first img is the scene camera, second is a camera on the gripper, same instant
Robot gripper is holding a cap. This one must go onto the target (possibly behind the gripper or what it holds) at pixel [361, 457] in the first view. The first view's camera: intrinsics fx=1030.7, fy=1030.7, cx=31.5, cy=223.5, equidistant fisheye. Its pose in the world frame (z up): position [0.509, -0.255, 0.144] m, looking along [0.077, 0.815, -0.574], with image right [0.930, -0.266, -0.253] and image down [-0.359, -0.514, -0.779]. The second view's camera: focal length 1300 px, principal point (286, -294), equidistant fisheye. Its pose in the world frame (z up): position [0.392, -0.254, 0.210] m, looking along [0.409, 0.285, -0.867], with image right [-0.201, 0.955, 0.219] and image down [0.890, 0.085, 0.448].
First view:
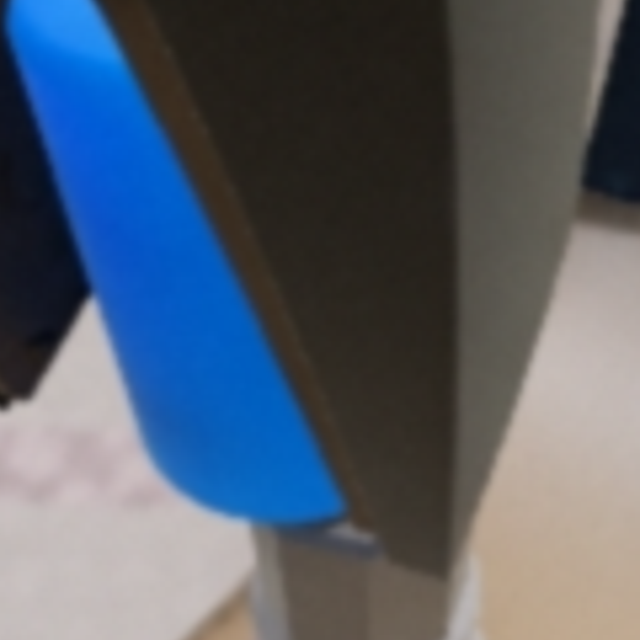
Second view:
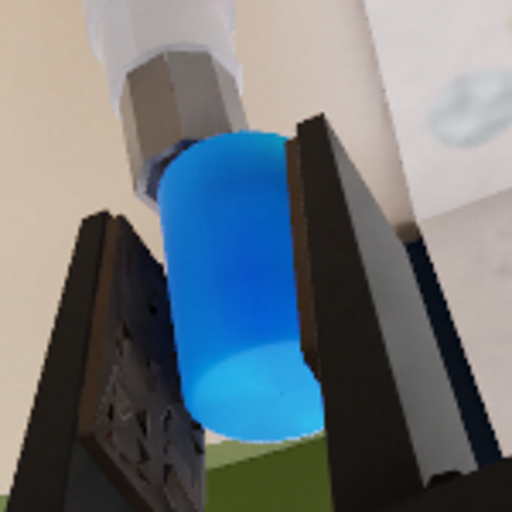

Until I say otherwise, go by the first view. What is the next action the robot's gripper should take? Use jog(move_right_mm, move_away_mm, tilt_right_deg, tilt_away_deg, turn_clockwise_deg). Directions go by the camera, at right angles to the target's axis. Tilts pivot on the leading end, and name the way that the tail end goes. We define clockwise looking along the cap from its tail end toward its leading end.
jog(5.1, -3.2, 0, 4, 0)

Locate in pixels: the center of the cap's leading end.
(290, 390)

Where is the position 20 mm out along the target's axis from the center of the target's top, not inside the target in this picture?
(349, 261)

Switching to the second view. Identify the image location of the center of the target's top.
(197, 180)

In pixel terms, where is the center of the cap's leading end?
(240, 189)

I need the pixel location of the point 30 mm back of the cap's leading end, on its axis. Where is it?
(272, 351)

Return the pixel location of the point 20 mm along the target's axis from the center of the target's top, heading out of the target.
(222, 284)

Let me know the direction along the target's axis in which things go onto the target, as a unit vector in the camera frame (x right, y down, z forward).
[-0.22, -0.45, 0.87]

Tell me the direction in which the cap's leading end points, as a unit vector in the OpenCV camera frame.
[-0.16, -0.41, 0.90]

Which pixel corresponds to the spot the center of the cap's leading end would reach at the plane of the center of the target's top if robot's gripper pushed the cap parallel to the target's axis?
(234, 165)

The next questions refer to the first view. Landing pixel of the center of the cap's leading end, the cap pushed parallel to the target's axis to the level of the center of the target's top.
(295, 432)

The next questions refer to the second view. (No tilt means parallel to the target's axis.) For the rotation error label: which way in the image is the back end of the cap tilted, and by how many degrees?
Left, 3°

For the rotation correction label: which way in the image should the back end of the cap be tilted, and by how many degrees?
Right, 3°
